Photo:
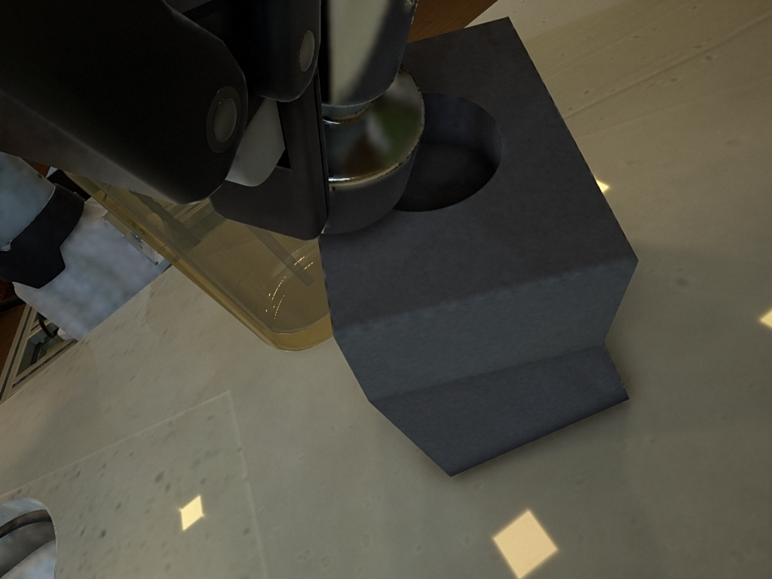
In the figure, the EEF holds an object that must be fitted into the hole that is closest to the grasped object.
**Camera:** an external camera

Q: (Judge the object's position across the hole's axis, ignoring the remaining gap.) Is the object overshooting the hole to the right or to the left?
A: left
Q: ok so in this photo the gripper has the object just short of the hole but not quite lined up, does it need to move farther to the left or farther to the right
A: farther to the right
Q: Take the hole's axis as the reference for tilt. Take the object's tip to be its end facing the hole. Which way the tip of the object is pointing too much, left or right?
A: It points too much to the left.
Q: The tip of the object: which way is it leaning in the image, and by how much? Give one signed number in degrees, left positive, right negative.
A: 16°
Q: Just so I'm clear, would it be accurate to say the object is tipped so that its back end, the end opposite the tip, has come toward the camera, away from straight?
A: Yes
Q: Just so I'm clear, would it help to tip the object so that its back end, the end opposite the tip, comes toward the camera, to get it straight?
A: No
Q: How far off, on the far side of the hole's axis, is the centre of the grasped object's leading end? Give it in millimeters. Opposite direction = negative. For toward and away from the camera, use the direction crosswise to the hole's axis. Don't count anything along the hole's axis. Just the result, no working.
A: -5.1
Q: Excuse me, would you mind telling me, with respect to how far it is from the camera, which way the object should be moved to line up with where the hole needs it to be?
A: Farther from the camera
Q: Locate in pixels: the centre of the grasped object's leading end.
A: (325, 162)
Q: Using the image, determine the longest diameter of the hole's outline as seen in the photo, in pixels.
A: 159 px
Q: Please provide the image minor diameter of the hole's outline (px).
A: 116 px
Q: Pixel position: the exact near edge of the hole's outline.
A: (440, 208)
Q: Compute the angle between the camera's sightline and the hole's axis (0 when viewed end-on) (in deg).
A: 45°
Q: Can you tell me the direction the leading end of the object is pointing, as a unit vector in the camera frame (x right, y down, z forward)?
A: [-0.15, 0.39, 0.91]
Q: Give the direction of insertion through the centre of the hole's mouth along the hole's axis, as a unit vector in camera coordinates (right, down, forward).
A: [0.15, 0.50, 0.85]
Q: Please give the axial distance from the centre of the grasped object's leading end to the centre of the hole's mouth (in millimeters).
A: 8.0 mm
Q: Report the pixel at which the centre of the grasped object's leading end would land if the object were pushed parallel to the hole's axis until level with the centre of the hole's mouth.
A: (334, 187)
